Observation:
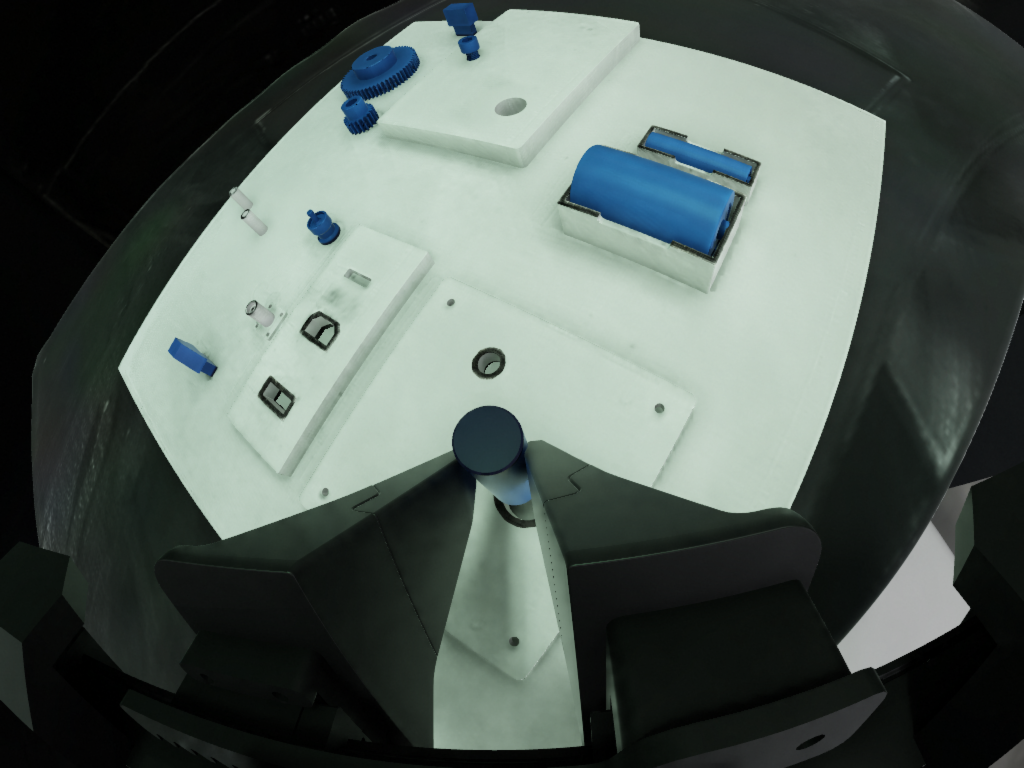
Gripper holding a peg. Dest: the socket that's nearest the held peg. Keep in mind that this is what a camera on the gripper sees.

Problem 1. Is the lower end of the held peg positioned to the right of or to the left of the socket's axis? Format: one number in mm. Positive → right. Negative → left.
-3.1
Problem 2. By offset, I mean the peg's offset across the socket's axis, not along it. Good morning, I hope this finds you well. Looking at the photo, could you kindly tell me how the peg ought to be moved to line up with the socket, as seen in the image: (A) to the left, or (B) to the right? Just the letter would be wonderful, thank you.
B
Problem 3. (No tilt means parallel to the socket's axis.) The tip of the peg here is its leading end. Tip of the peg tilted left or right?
Left
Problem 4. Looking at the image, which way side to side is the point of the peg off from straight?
Left
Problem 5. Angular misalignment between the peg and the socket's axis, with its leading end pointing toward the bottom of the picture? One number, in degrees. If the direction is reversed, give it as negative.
2.9
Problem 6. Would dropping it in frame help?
Yes
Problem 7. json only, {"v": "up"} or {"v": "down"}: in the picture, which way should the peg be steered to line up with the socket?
{"v": "down"}
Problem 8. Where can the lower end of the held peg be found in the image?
(515, 481)
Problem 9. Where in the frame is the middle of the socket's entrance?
(527, 494)
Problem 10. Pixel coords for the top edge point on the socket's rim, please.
(527, 468)
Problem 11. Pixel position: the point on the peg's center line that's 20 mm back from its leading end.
(506, 467)
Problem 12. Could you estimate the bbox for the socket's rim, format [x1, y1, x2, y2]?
[501, 468, 553, 520]
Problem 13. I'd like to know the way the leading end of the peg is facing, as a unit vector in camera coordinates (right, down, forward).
[0.13, 0.39, 0.91]
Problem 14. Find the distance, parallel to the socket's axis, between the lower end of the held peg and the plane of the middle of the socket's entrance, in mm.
Hard to tell when looking along the axis: roughly 0 to 8 mm. A look from the side would settle it.
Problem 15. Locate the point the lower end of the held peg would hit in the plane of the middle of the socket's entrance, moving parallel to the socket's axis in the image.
(518, 482)
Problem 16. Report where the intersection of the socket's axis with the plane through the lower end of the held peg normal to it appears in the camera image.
(524, 493)
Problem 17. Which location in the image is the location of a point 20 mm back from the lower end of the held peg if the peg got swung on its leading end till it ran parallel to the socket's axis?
(499, 471)
